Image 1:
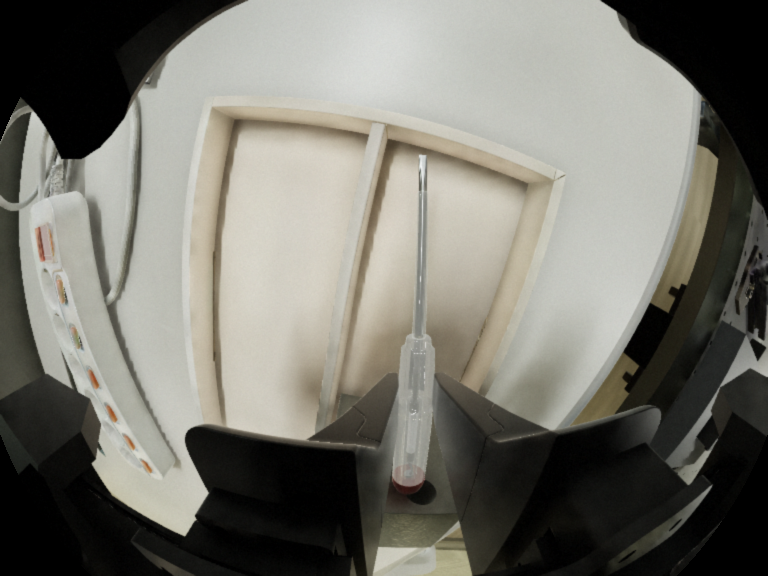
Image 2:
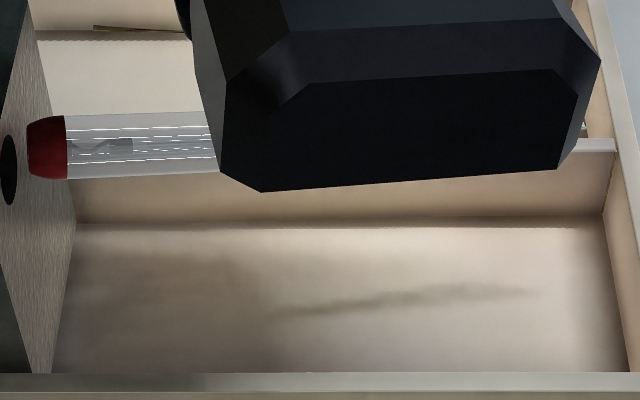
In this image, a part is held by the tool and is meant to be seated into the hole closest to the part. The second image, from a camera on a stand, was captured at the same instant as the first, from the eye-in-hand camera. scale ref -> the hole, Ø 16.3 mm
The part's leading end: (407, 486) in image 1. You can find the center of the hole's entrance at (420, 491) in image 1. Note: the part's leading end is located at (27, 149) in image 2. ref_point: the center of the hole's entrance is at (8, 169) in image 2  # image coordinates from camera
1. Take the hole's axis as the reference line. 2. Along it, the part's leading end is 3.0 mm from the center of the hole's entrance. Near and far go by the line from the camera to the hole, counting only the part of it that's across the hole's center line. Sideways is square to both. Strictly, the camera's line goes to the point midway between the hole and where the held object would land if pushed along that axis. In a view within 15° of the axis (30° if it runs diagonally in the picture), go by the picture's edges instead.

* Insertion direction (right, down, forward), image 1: [-0.23, 0.92, 0.31]
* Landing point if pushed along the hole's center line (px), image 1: (405, 489)
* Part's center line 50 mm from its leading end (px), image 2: (238, 140)

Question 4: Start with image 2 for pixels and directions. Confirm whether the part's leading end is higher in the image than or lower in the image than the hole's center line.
Higher
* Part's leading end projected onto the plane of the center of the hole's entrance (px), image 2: (14, 149)

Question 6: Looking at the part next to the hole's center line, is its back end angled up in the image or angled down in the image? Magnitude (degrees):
Up, 2.2°

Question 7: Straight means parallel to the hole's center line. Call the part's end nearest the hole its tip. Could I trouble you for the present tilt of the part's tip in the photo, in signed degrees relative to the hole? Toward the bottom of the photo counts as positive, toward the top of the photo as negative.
+2.2°
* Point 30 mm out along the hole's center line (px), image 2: (139, 169)
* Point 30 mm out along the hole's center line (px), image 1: (442, 456)

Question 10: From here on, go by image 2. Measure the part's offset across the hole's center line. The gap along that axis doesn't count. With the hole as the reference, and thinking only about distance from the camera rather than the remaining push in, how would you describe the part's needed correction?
Closer to the camera

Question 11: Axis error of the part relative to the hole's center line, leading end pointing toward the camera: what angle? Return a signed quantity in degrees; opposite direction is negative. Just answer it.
15.0

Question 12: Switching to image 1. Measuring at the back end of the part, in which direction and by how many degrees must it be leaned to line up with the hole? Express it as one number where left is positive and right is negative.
-15.1°
